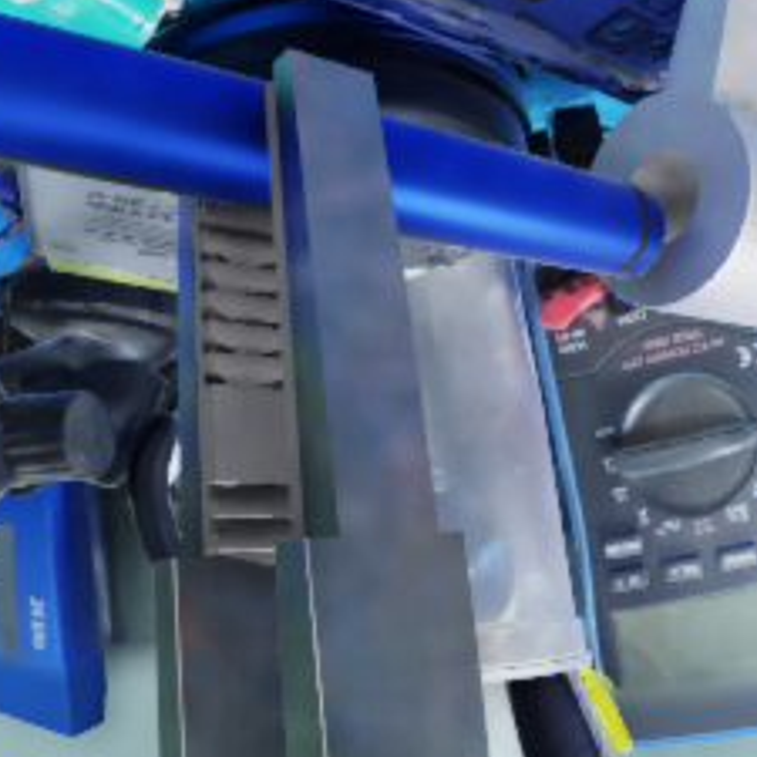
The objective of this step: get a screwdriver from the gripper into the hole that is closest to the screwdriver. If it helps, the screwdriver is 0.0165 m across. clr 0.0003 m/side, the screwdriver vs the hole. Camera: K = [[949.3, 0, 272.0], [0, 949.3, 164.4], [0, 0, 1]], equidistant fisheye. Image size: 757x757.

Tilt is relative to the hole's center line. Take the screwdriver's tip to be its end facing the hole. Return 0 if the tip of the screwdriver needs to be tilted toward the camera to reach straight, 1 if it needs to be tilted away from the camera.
0
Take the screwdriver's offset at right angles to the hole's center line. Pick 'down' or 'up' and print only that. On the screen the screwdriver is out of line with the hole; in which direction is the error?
down
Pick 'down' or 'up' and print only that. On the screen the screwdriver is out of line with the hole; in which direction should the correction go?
up
